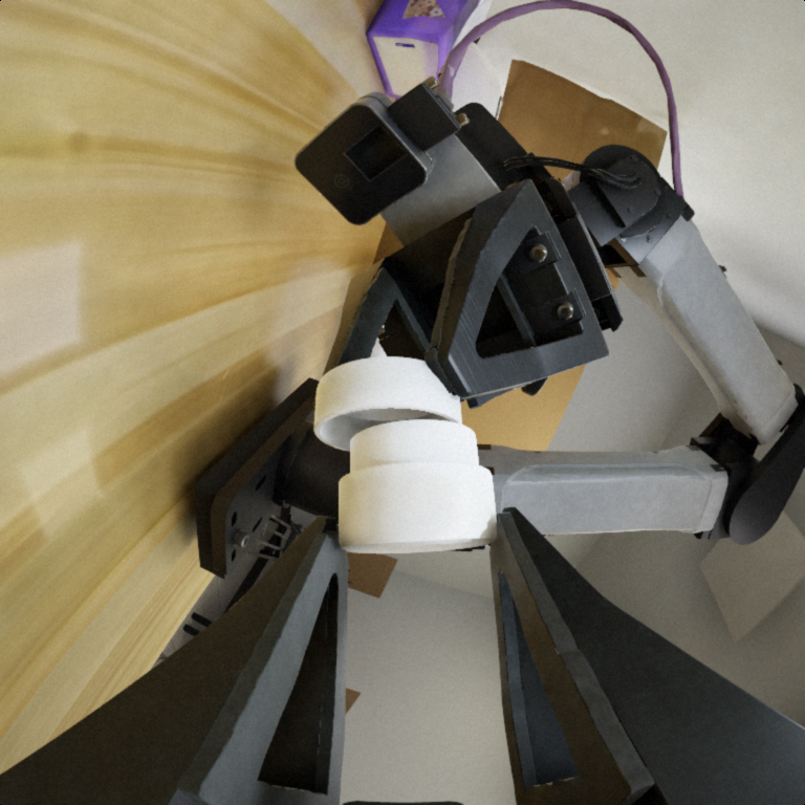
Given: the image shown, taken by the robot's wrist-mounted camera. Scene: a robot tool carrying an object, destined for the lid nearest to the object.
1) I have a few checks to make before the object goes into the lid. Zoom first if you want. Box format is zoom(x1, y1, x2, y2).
zoom(240, 270, 560, 590)
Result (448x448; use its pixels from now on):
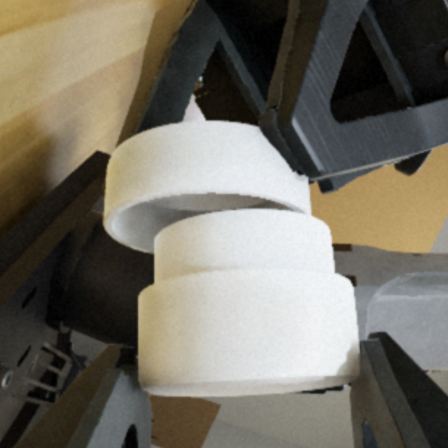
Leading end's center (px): (242, 242)
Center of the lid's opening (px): (207, 230)
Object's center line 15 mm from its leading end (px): (247, 332)
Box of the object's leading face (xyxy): [154, 209, 330, 266]
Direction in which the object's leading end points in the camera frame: [-0.05, -0.91, 0.41]
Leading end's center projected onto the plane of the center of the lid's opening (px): (242, 233)

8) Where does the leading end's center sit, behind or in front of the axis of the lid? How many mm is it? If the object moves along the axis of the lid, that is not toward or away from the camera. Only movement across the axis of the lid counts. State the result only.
1.9 mm behind

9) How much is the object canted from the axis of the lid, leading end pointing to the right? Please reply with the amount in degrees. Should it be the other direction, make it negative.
-1
